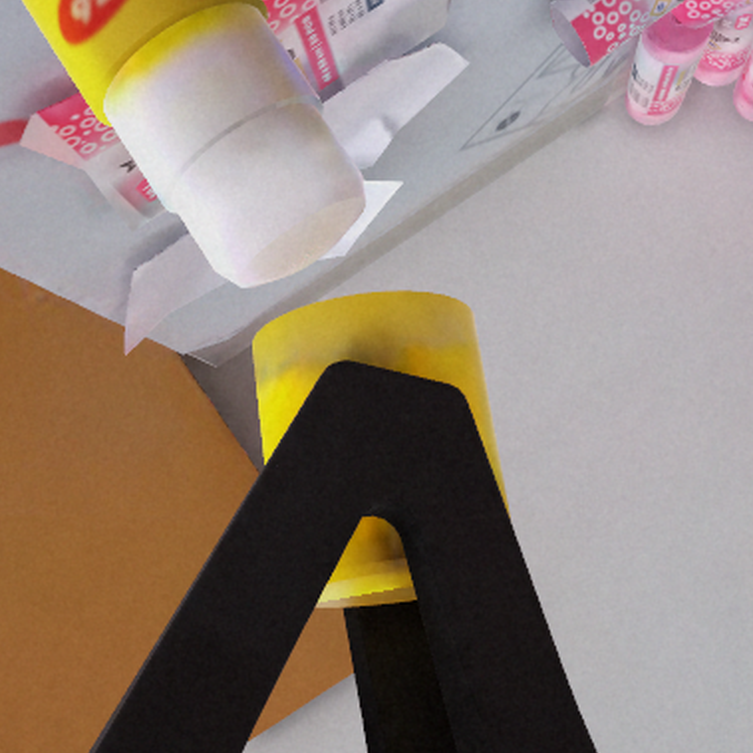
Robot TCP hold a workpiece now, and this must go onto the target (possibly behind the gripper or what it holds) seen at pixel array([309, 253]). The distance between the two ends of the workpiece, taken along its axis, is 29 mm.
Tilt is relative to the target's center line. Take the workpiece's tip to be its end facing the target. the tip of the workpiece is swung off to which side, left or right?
right
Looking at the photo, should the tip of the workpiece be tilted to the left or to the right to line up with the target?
To the left.
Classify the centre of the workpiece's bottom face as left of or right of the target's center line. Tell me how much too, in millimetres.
left, 0.1 mm
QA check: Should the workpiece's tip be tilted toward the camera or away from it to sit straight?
The tip should be tilted 12° toward the camera.
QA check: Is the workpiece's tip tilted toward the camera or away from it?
The tip is tilted 12° away from the camera.
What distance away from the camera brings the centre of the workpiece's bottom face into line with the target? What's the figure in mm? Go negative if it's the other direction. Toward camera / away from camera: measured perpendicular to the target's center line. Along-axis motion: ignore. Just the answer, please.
0.2
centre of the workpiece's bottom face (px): (362, 334)
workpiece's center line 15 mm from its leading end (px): (381, 460)
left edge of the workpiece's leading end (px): (256, 355)
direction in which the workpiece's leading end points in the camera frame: [-0.11, -0.92, 0.37]
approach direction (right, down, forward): [-0.54, -0.81, 0.22]
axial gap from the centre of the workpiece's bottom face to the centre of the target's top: 11.5 mm
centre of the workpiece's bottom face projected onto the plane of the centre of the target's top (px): (308, 254)
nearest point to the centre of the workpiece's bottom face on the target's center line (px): (363, 333)
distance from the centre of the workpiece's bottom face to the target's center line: 0.2 mm
